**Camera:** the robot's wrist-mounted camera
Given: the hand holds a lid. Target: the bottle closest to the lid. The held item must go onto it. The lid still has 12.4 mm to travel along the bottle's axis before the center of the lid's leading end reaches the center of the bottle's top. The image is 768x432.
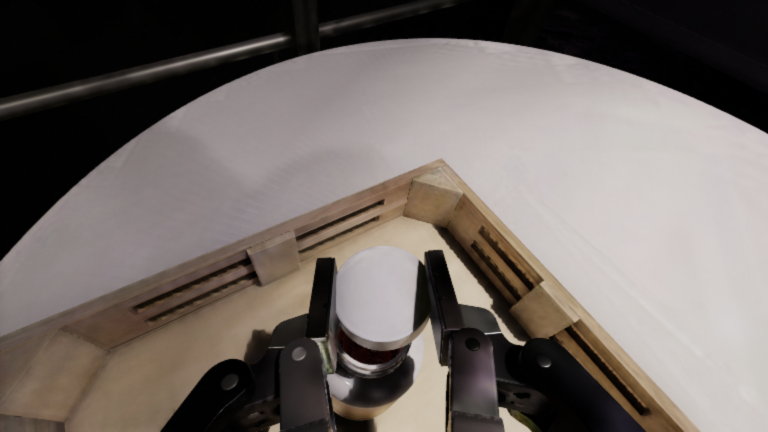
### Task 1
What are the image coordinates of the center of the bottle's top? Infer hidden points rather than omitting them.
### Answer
(372, 326)
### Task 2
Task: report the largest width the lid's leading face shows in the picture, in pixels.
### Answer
96
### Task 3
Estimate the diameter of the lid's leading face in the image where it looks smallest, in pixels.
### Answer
92
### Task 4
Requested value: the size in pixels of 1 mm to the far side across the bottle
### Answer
2.3
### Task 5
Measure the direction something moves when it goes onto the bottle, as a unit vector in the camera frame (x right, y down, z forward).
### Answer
[-0.11, 0.58, 0.81]
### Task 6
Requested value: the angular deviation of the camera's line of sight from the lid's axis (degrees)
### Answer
21
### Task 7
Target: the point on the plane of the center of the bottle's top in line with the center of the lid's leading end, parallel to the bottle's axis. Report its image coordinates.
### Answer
(380, 310)
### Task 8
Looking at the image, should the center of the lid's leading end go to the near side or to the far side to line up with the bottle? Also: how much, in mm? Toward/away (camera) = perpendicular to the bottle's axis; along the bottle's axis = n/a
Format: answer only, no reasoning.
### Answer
7.5 mm to the near side
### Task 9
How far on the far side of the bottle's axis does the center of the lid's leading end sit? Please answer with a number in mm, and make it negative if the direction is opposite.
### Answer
+7.5
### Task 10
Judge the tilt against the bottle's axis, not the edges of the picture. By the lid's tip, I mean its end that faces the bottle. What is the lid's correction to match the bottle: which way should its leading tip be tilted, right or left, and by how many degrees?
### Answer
Left, 8 degrees
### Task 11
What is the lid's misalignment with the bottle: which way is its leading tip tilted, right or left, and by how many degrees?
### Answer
Right, 8 degrees
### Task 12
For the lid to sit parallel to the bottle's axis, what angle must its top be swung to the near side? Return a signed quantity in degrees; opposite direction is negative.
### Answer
-2
